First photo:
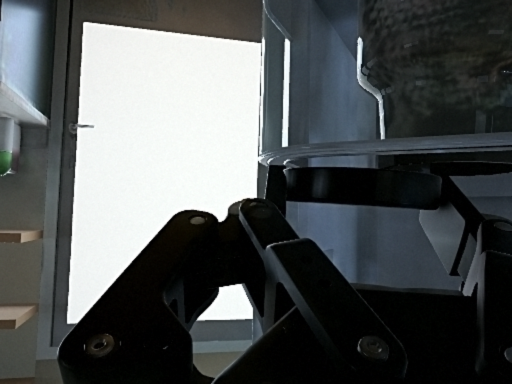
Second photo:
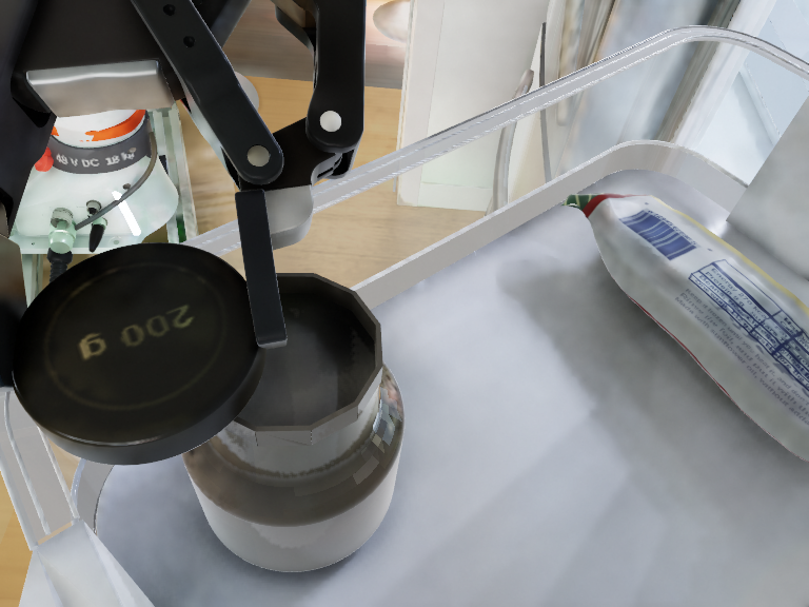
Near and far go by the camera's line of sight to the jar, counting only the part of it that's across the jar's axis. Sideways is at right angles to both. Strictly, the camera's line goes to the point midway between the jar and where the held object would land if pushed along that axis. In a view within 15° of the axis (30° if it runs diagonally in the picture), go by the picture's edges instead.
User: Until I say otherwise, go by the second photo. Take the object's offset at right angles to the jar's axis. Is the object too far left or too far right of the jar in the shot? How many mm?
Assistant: Left, 34.2 mm
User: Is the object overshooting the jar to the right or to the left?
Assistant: left
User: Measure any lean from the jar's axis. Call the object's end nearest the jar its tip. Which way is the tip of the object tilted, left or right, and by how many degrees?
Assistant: Right, 1.6 degrees
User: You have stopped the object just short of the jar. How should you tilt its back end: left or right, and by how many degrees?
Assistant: Right, 1.6°
